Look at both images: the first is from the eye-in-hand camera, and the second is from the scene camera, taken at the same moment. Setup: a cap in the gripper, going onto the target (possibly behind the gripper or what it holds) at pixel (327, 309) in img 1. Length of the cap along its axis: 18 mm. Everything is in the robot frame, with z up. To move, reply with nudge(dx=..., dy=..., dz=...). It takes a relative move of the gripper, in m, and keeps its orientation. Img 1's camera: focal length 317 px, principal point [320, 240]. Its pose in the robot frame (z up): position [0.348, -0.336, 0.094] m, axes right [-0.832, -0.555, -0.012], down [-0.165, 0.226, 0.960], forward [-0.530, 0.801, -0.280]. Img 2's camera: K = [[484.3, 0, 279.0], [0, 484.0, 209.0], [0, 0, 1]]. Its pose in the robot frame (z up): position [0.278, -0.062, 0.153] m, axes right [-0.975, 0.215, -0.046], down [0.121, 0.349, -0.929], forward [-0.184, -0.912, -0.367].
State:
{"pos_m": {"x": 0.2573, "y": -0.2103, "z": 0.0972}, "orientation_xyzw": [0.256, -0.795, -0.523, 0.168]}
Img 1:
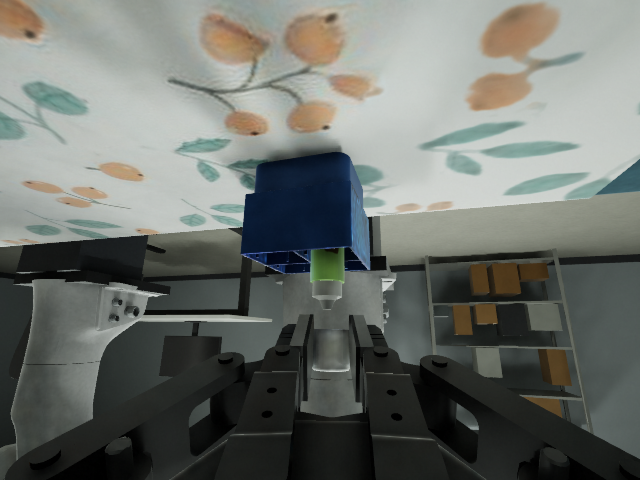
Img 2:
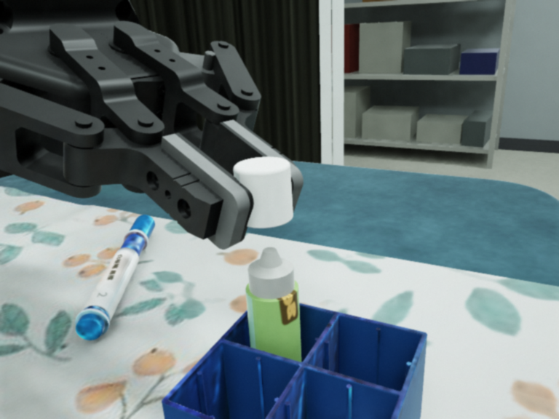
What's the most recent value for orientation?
[0.256, -0.795, -0.523, 0.168]
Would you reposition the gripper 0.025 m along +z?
nudge(dx=0.0000, dy=0.0000, dz=0.0250)
